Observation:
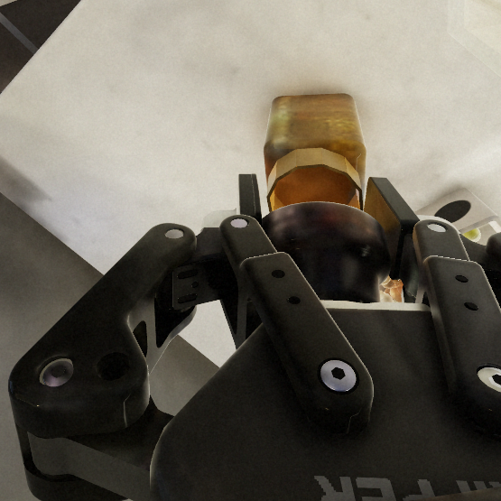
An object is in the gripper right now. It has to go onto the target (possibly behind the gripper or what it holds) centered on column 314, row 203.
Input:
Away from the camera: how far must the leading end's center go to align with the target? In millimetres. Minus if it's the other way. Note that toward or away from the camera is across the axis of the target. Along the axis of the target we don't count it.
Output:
+3
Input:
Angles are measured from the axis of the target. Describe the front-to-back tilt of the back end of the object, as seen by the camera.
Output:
Leaning away from the camera
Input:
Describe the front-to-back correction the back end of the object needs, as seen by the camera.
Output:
Leaning toward the camera
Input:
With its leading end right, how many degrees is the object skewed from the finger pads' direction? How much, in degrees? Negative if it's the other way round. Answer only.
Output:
+4
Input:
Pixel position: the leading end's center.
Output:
(316, 235)
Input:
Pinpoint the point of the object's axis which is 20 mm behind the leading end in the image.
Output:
(320, 287)
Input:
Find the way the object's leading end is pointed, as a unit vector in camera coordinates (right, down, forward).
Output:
[0.09, -0.70, 0.71]
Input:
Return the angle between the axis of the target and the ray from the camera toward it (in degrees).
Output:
38°
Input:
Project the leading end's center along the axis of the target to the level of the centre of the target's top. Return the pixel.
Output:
(314, 198)
